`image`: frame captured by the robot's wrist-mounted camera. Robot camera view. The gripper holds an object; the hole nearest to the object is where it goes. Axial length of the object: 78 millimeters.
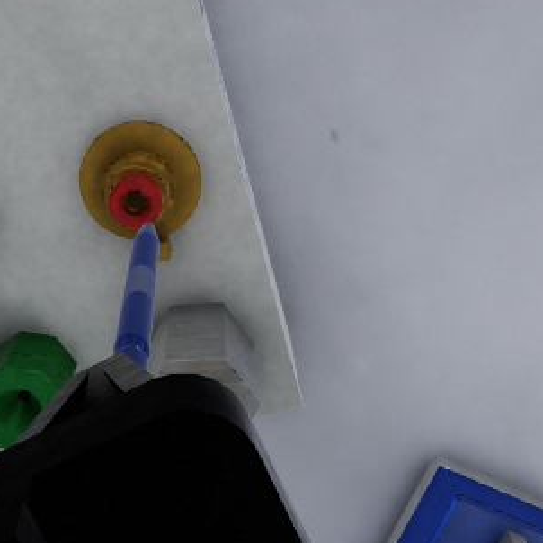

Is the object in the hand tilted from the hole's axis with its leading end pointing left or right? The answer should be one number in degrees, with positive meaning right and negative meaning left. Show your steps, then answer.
Leading end at (148,227)
50 mm back along its center line: (134,328)
If it were straight, that would be at (129,328)
The difference has a component of 5.0 px right
At about 4.48 px/mm, that's 5.0 / 4.48 = 1.1 mm
Its rear end leans asin(1.1 / 50) = 1° that way, so its leading end points left
Answer: -1
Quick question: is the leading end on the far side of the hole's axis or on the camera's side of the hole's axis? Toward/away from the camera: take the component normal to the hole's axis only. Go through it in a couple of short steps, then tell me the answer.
Leading end at (148,227), hole at (134,204)
Gap along the axis ≈ 22.8 mm
Pushed straight in, it lands at (154,195)
Its miss has a component of 13.2 px towards the camera
Scale that way ≈ 2.88 px/mm
Offset = 13.2 / 2.88 = 4.6 mm
Answer: camera's side
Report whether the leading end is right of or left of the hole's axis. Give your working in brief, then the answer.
Leading end at (148,227), hole at (134,204)
Gap along the axis ≈ 22.8 mm
Pushed straight in, it lands at (154,195)
Its miss has a component of 17.2 px right
Scale that way ≈ 3.05 px/mm
Offset = 17.2 / 3.05 = 5.6 mm
Answer: right
